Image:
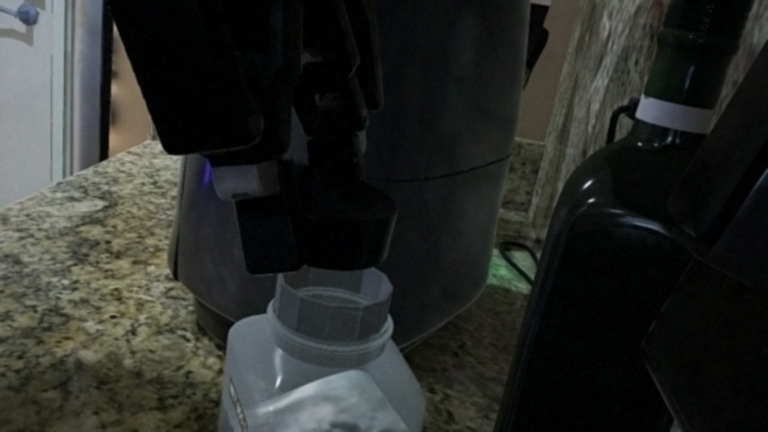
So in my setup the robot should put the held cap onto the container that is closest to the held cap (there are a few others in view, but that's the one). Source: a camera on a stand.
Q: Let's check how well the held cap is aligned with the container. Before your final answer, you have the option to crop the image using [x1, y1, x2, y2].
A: [110, 90, 450, 430]
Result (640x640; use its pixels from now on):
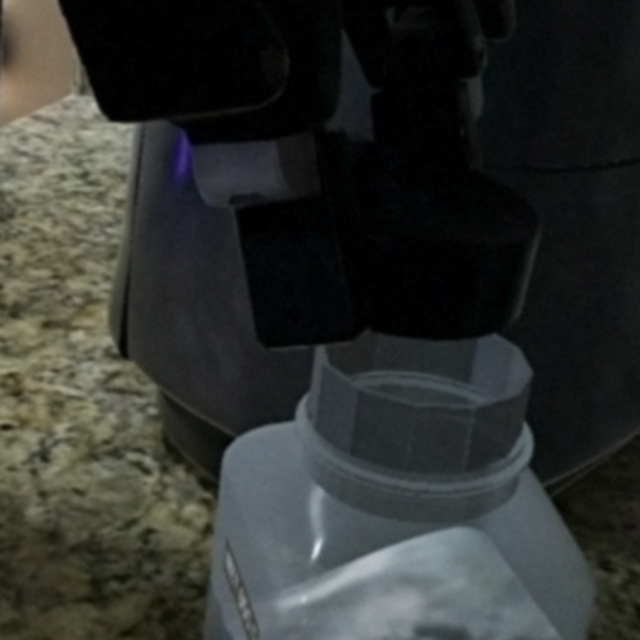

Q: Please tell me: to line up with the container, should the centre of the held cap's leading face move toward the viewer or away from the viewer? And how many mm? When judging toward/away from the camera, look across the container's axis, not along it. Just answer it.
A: 24.3 mm away

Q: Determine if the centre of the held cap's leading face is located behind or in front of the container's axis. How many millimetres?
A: 24.3 mm in front

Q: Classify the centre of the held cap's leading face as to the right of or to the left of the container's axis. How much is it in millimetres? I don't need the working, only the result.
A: 10.6 mm left

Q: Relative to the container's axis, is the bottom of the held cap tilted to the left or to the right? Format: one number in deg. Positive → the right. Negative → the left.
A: -5

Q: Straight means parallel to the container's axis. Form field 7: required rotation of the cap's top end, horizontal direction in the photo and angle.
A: Left, 5°
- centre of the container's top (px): (425, 355)
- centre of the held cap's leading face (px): (387, 276)
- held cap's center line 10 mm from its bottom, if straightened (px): (394, 229)
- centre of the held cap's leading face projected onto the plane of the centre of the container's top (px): (369, 397)
